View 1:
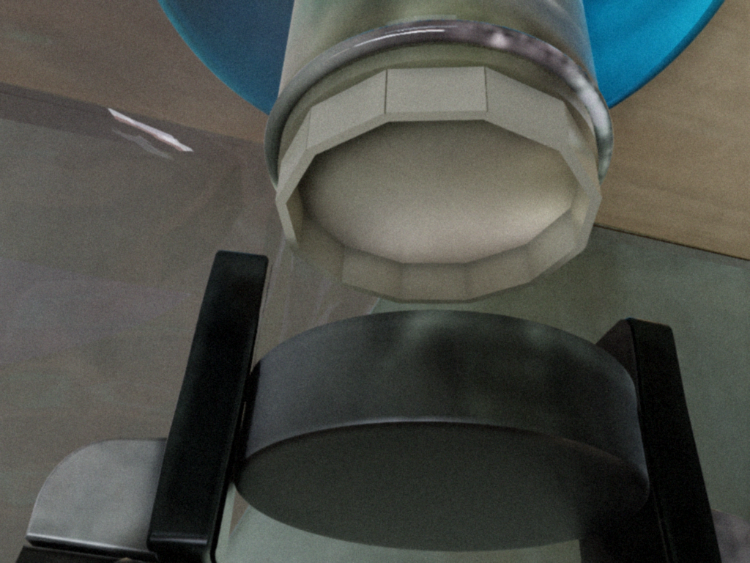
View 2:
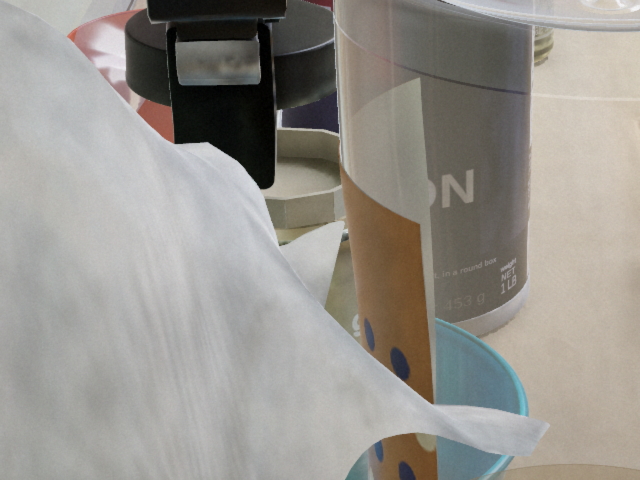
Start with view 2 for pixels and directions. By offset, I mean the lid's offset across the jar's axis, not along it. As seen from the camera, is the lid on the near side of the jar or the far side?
near
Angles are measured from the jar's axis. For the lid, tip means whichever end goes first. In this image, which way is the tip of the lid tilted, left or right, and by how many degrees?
Left, 2.5 degrees
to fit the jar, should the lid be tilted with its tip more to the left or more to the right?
right
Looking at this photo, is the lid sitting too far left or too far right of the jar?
It's sitting too far left.
